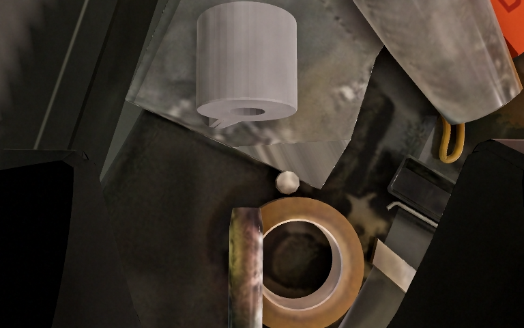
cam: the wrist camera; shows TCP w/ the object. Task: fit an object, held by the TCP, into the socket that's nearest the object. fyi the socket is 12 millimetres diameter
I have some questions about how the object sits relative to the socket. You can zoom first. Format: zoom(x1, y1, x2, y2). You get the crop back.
zoom(120, 48, 400, 328)
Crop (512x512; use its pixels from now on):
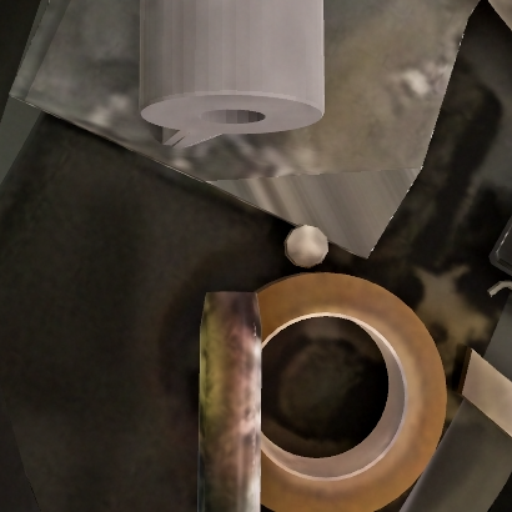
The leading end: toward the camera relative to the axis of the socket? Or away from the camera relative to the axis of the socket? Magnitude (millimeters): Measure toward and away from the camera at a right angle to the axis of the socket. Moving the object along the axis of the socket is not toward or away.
away, 2.7 mm
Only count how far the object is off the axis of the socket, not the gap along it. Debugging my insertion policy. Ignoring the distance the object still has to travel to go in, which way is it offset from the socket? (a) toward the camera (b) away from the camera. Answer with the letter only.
b
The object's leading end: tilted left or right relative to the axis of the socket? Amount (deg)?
right, 1°
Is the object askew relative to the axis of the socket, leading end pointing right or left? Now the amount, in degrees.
right, 1°
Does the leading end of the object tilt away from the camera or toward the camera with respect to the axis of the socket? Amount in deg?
away, 5°
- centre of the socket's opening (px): (232, 116)
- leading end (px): (231, 292)
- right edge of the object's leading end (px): (258, 293)
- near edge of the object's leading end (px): (231, 291)
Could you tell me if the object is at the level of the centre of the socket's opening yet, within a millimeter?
no
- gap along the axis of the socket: 31.1 mm
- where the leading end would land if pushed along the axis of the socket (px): (231, 120)
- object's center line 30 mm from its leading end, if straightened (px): (231, 465)
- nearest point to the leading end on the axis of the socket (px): (231, 293)
